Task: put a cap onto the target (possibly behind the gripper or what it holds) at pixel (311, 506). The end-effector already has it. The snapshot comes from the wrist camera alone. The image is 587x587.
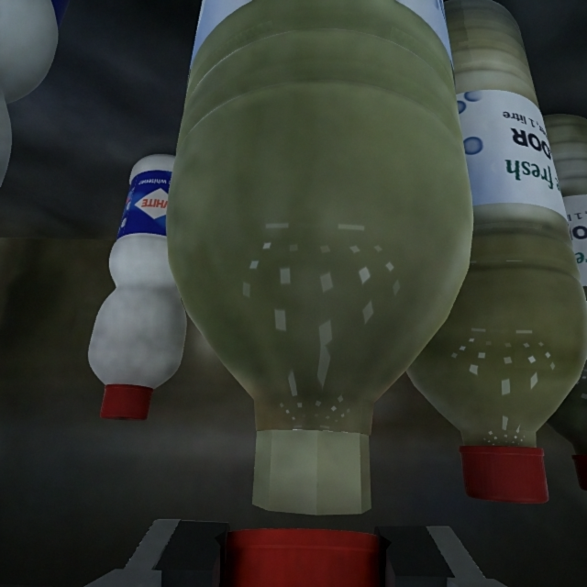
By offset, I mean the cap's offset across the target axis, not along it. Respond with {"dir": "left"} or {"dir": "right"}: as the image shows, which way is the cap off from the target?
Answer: {"dir": "left"}
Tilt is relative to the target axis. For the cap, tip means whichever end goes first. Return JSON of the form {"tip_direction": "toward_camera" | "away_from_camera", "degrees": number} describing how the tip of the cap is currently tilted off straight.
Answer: {"tip_direction": "away_from_camera", "degrees": 13}
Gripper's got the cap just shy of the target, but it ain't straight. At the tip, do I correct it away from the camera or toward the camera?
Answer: Toward
